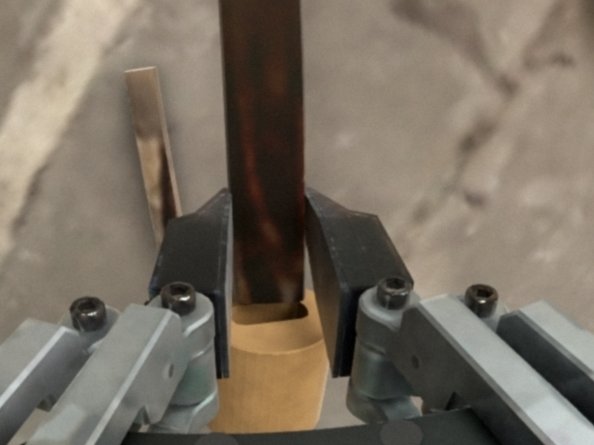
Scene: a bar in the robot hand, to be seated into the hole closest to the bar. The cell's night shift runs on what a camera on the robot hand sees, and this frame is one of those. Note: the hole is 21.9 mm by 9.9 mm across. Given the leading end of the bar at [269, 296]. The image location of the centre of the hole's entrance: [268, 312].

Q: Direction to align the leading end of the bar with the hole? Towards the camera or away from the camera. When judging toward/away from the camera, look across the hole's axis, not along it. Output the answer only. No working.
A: Towards

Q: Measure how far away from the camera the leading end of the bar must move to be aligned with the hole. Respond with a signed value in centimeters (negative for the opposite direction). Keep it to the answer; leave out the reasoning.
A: -0.48

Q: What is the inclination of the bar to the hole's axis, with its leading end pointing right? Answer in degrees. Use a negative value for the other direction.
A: 5

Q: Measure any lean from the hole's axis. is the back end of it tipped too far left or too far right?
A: left

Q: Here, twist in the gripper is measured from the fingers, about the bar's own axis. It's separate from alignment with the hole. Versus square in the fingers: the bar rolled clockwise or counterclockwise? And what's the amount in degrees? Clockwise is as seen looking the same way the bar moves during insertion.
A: 1° clockwise

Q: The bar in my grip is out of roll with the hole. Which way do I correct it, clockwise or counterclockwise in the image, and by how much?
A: Counterclockwise, by 15°.

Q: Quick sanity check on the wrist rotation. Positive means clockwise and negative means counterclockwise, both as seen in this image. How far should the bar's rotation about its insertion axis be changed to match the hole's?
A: -15°

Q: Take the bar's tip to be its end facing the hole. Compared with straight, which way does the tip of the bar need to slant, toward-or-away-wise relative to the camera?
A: Toward the camera

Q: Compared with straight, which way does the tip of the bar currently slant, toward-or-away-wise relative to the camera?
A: Away from the camera
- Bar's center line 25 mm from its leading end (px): [268, 214]
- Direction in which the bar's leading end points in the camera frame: [0.05, 0.98, 0.20]
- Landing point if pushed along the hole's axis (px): [268, 303]
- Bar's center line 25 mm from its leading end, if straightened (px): [276, 213]
